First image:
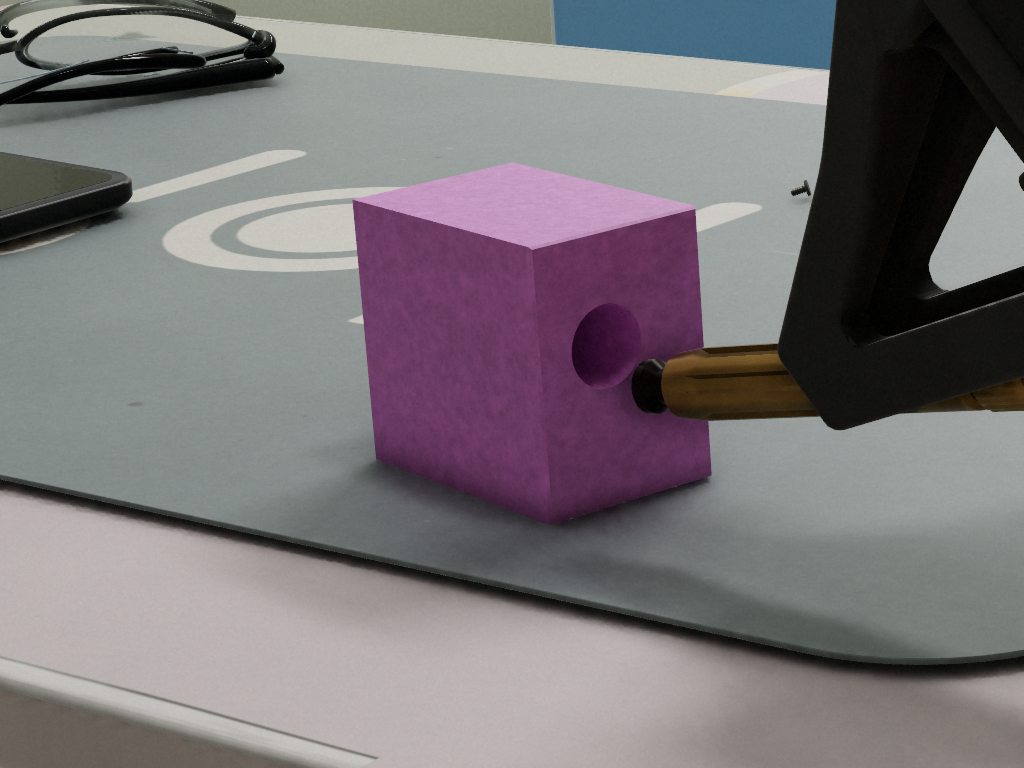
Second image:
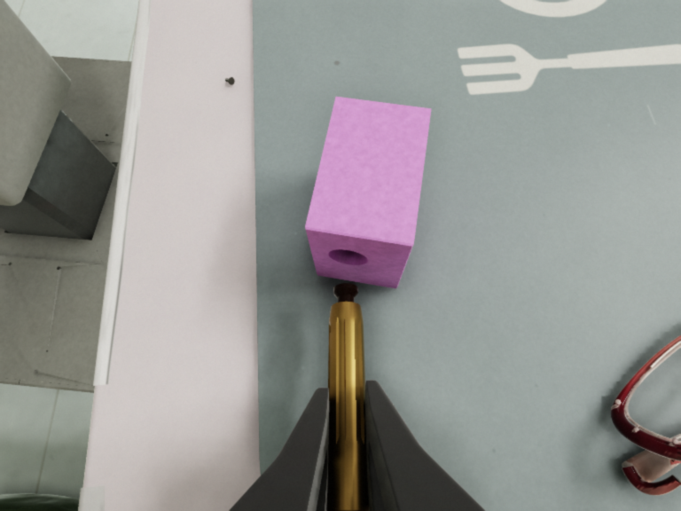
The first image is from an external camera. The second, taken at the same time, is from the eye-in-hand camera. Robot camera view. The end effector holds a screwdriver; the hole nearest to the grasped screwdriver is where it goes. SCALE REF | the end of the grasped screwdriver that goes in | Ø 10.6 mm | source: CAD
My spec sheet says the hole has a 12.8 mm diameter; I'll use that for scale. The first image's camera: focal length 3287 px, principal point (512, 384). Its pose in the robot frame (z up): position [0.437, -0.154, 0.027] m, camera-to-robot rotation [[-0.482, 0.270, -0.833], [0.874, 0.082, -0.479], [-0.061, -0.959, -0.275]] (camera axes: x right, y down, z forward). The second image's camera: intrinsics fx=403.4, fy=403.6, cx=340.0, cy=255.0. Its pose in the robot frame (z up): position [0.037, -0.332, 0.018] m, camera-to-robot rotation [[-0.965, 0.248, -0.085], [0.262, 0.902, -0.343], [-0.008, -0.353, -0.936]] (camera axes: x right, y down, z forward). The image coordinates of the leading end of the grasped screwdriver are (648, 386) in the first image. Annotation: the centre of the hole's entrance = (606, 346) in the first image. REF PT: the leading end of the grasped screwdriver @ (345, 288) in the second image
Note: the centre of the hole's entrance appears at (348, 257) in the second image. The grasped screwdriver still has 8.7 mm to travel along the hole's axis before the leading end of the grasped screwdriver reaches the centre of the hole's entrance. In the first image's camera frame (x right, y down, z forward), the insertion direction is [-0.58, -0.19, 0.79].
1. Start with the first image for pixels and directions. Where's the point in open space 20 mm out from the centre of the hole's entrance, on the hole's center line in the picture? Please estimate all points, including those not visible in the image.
(691, 371)
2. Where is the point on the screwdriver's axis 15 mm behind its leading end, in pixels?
(725, 383)
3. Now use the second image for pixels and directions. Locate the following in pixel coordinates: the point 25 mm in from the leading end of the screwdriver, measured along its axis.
(346, 365)
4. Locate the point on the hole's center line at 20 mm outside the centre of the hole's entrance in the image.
(336, 318)
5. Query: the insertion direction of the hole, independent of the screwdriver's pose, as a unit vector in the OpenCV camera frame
[0.18, -0.92, 0.35]
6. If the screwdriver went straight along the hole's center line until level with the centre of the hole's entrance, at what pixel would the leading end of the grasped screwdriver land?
(350, 263)
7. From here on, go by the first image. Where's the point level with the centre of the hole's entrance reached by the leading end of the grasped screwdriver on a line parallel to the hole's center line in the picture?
(612, 375)
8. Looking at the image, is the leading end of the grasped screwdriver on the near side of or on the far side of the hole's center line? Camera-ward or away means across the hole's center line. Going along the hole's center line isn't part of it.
far side
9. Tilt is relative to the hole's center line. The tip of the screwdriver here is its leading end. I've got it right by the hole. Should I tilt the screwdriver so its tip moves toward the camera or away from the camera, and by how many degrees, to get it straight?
Tip away from the camera, 5°
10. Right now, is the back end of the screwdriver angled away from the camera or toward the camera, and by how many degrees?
Away from the camera, 5 degrees
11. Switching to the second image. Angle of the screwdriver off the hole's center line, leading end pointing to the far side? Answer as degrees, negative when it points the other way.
12
